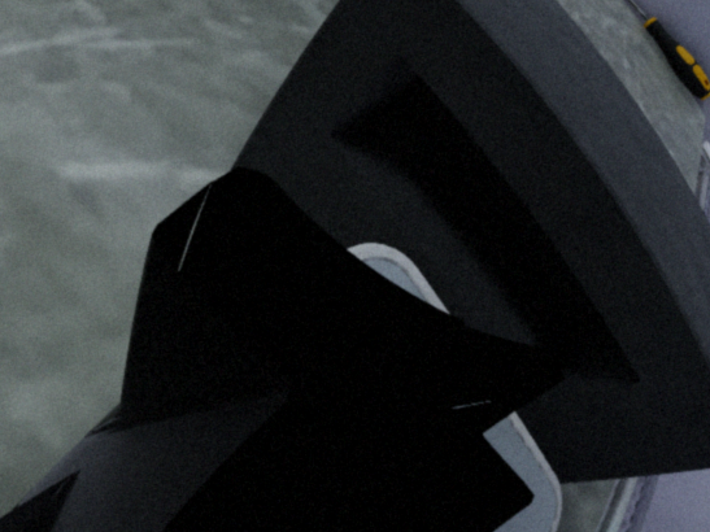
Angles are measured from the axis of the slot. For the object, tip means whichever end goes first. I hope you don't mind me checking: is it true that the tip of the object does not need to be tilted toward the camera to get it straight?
Yes
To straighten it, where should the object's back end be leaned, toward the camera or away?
It should be leaned toward the camera.
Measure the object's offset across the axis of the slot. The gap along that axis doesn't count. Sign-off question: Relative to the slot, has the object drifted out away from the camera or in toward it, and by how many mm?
Out away from the camera, 17.4 mm
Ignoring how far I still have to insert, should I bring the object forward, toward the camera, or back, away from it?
I should bring it forward.
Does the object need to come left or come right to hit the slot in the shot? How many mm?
Left, 10.3 mm
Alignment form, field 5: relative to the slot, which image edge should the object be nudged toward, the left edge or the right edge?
Left edge
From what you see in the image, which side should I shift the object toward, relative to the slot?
The left
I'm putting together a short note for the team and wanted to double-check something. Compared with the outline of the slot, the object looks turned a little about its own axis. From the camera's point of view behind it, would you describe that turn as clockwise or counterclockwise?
Clockwise
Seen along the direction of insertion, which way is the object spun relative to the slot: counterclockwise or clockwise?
It's spun clockwise.
